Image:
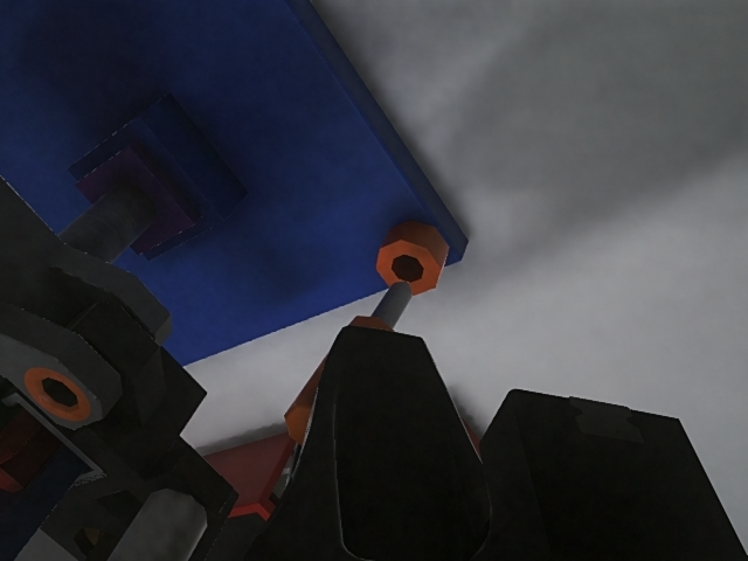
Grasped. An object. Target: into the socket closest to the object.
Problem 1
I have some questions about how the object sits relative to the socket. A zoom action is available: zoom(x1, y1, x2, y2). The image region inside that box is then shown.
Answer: zoom(320, 210, 490, 380)
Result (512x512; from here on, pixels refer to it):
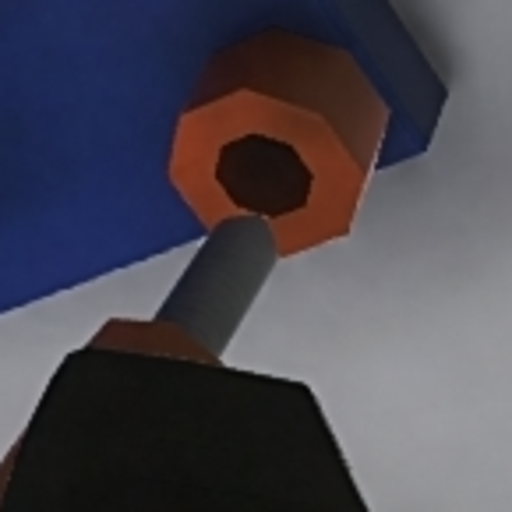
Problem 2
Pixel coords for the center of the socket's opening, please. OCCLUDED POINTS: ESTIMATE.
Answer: (263, 176)
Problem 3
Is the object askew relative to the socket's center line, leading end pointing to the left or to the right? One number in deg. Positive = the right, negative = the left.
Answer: 5
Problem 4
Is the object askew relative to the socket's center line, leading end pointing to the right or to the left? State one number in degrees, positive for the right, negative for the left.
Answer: 5
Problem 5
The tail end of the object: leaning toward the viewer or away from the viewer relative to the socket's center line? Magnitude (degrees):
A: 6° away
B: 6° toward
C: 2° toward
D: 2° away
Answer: B
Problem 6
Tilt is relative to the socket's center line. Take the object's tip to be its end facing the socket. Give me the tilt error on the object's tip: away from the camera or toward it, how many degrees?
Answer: Away from the camera, 6°
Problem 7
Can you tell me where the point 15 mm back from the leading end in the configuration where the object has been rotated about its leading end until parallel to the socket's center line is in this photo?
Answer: (212, 325)
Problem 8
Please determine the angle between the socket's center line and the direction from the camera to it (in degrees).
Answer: 40
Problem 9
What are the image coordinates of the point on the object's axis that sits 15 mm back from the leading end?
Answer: (205, 308)
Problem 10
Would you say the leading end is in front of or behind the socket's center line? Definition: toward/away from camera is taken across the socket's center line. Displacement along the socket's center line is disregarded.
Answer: in front
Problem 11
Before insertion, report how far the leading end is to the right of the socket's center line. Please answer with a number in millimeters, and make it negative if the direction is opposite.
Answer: 1.5
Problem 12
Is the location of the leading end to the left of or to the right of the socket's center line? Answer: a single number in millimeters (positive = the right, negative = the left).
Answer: 1.5
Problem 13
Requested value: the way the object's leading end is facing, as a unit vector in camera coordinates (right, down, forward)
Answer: [0.34, -0.48, 0.81]
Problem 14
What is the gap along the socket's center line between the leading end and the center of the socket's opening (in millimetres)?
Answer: 12.9
